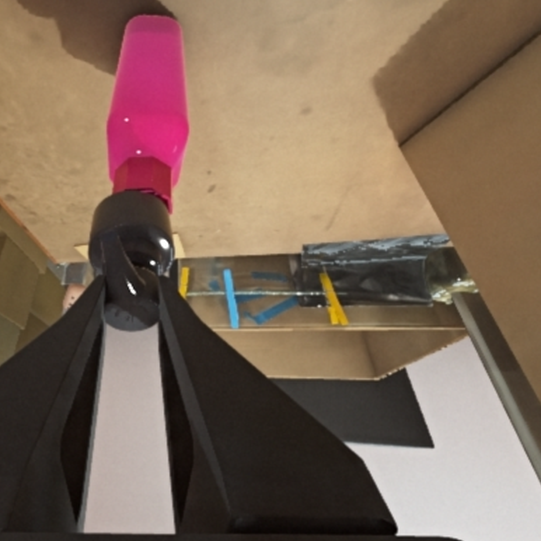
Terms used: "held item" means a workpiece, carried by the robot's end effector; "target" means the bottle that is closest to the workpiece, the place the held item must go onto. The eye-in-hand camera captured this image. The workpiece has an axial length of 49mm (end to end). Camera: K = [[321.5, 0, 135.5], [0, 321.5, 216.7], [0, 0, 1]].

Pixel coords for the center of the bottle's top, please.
[142, 207]
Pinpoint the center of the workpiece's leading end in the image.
[131, 223]
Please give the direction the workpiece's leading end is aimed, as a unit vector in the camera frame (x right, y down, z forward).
[-0.02, -0.60, 0.80]
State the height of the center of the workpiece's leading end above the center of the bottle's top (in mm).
9.1
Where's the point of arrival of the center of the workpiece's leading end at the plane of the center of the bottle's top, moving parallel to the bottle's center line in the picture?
[132, 206]
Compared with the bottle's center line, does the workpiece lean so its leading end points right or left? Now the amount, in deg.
4° left
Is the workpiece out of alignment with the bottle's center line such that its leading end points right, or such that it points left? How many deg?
4° left
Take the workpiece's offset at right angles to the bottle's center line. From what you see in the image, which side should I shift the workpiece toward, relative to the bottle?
The right
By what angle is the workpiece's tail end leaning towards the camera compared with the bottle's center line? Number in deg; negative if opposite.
19
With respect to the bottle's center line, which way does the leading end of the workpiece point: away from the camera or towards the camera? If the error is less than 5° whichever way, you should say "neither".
Away
